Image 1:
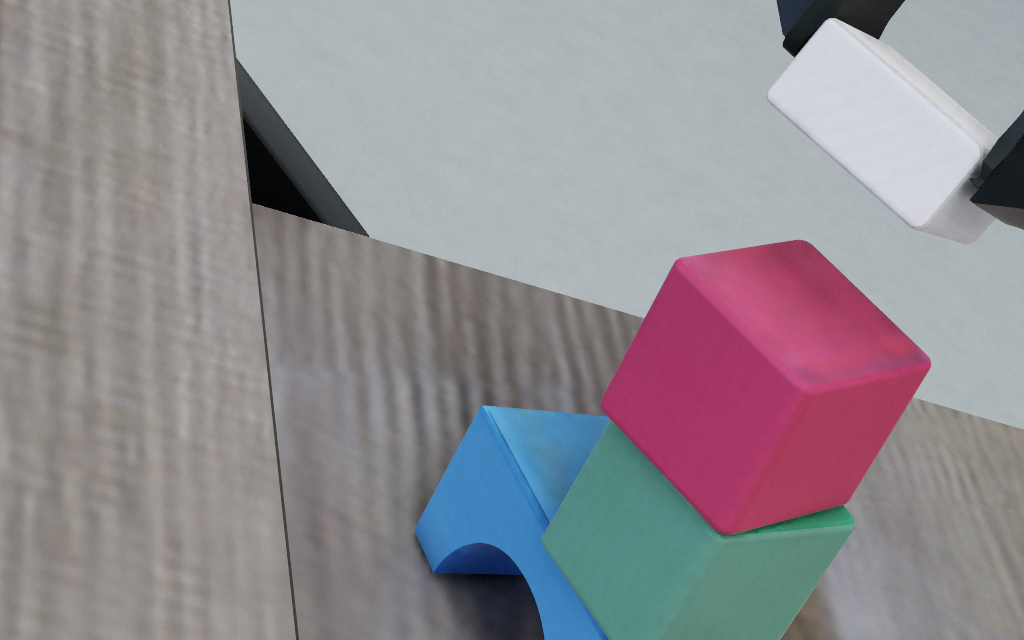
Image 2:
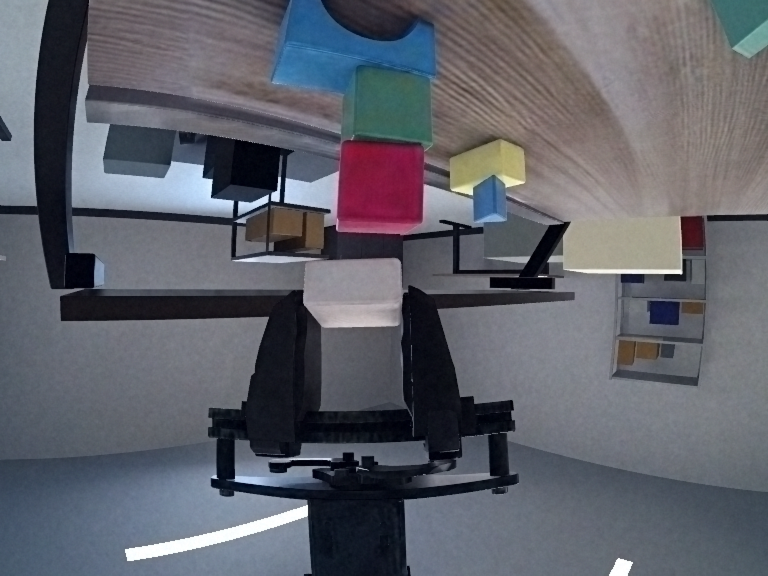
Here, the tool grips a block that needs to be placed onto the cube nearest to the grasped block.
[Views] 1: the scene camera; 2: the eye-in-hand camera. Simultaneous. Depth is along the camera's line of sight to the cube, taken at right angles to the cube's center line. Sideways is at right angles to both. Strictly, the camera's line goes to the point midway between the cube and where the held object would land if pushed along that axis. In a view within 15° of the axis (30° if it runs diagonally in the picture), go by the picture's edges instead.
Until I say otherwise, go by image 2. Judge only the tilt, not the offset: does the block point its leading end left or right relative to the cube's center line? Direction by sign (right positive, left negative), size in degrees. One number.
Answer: -1

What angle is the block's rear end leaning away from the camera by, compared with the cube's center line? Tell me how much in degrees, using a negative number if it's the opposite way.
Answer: -21

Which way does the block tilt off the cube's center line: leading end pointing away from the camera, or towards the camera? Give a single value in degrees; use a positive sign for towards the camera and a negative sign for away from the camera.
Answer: -21

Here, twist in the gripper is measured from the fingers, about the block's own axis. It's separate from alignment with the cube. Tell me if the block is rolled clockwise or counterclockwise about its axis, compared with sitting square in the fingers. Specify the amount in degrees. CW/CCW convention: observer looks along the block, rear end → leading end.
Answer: counterclockwise, 1°

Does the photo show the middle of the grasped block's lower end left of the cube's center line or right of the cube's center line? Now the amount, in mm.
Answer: left, 7 mm

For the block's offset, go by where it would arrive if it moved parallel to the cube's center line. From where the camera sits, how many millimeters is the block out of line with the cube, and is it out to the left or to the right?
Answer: 7 mm, to the left

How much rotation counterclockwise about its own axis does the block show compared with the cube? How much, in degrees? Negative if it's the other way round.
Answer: 10

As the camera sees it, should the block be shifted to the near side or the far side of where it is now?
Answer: the far side
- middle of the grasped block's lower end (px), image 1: (867, 175)
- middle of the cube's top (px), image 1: (809, 308)
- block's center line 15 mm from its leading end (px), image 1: (934, 94)
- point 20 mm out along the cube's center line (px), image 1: (874, 200)
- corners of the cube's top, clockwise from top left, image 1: (675, 253), (808, 233), (939, 362), (809, 390)
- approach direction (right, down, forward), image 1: [-0.40, 0.75, 0.52]
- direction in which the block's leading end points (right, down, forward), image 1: [-0.61, 0.76, 0.23]
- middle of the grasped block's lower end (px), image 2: (356, 275)
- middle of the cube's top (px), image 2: (375, 228)
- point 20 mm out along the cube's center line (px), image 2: (374, 281)
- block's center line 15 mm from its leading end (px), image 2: (356, 316)
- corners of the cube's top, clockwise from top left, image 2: (336, 220), (424, 223), (406, 235), (335, 232)
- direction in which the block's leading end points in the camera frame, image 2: [-0.02, -0.94, 0.34]
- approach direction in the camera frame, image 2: [0.02, -1.00, -0.01]
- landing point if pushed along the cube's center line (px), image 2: (357, 224)
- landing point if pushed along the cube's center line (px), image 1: (809, 270)
